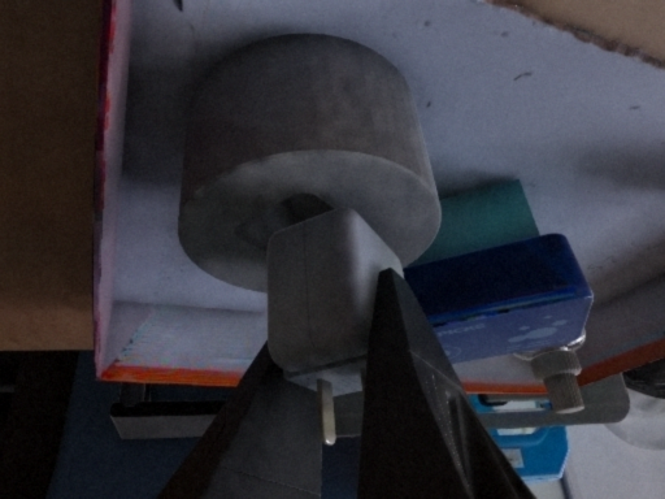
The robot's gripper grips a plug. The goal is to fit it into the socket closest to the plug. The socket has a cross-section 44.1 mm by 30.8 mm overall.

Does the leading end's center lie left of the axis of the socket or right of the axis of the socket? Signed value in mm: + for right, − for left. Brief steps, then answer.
Leading end at (337, 242), socket at (312, 240)
Gap along the axis ≈ 3.4 mm
Pushed straight in, it lands at (336, 233)
Its miss has a component of 24.3 px right
Scale that way ≈ 3.16 px/mm
Offset = 24.3 / 3.16 = 7.7 mm
Answer: 7.7
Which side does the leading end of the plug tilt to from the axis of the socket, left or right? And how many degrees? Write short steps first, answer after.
Leading end at (337, 242)
50 mm back along its center line: (353, 406)
If it were straight, that would be at (355, 406)
The difference has a component of 2.3 px left
At about 3.87 px/mm, that's 2.3 / 3.87 = 0.6 mm
Its back end leans asin(0.6 / 50) = 1° that way, so its leading end points right
Answer: right, 1°
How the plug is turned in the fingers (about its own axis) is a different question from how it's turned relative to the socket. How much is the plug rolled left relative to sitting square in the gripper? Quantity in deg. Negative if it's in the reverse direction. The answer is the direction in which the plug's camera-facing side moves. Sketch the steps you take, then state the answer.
Across its leading end, its midline runs from (302, 254) to (374, 229)
Square in the fingers, that would run from (305, 256) to (372, 226)
So it's rolled about 8° right
Answer: -8
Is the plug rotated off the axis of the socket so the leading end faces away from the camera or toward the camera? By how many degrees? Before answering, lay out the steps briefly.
Leading end at (337, 242)
50 mm back along its center line: (353, 406)
If it were straight, that would be at (355, 406)
The difference has a component of 0.2 px toward the camera
At about 0.88 px/mm, that's 0.2 / 0.88 = 0.2 mm
Its back end leans asin(0.2 / 50) = 0° that way
Answer: 0°
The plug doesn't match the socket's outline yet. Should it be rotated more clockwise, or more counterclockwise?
It should be rotated more counterclockwise.
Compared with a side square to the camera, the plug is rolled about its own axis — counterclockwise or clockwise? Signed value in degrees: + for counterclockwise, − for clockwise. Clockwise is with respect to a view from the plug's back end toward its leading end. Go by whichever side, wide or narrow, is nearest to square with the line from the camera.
25
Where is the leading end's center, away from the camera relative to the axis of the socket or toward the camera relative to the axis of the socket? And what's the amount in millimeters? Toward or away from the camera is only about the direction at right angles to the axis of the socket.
toward, 2.8 mm
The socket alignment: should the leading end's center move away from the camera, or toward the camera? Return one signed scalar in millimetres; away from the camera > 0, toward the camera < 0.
2.8
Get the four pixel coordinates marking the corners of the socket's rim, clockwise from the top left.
(227, 231), (305, 188), (389, 247), (317, 278)
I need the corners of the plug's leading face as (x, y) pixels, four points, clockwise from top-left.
(270, 229), (347, 199), (396, 253), (329, 275)
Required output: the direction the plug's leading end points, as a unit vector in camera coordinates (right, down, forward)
[-0.08, -0.85, 0.51]
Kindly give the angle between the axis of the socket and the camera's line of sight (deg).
58°
